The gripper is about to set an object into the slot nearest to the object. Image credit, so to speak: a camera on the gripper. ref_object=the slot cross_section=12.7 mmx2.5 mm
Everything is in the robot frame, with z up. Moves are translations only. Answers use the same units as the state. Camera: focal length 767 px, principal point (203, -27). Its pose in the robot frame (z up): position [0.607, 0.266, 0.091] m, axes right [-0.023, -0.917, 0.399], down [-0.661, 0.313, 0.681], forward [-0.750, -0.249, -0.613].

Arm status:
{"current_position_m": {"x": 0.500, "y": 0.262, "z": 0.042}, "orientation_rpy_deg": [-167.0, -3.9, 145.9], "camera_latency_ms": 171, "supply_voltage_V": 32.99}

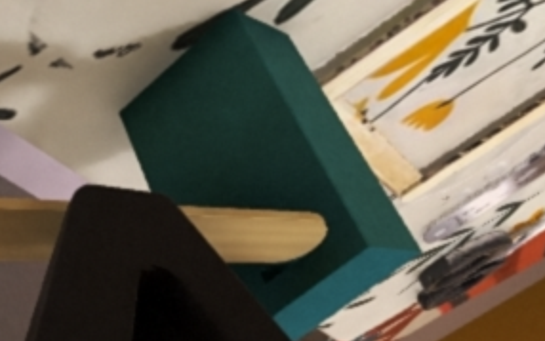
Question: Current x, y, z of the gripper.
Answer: {"x": 0.500, "y": 0.262, "z": 0.042}
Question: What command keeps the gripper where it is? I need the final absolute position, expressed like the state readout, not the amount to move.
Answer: {"x": 0.500, "y": 0.262, "z": 0.042}
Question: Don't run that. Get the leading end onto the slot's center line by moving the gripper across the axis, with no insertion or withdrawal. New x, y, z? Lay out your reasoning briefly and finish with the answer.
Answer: Now at {"x": 0.500, "y": 0.262, "z": 0.042}
Move by {"x": -0.005, "y": 0.006, "z": -0.001}
x: 0.500 - 0.005 = 0.495
y: 0.262 + 0.006 = 0.268
z: 0.042 - 0.001 = 0.041
=> {"x": 0.495, "y": 0.268, "z": 0.041}
